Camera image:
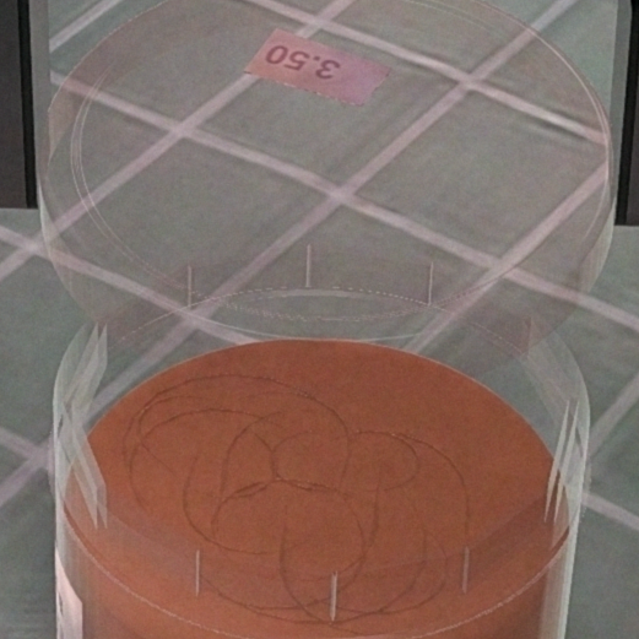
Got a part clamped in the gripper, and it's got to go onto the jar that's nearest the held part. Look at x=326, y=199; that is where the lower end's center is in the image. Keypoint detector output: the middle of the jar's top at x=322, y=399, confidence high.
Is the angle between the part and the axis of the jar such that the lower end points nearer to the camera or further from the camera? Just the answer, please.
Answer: Further

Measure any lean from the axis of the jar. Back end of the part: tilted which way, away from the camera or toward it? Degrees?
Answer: Toward the camera, 5°

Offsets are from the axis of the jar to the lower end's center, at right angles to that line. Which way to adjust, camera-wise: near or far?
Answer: Near.

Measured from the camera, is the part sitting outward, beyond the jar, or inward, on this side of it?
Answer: Outward

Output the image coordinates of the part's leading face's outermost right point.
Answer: x=613, y=207

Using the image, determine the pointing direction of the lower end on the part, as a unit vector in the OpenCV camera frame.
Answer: [0.01, 0.71, 0.70]

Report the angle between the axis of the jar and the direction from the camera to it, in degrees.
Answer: 50

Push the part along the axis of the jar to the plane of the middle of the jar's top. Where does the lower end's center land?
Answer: x=321, y=340

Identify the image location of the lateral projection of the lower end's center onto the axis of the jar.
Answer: x=327, y=257
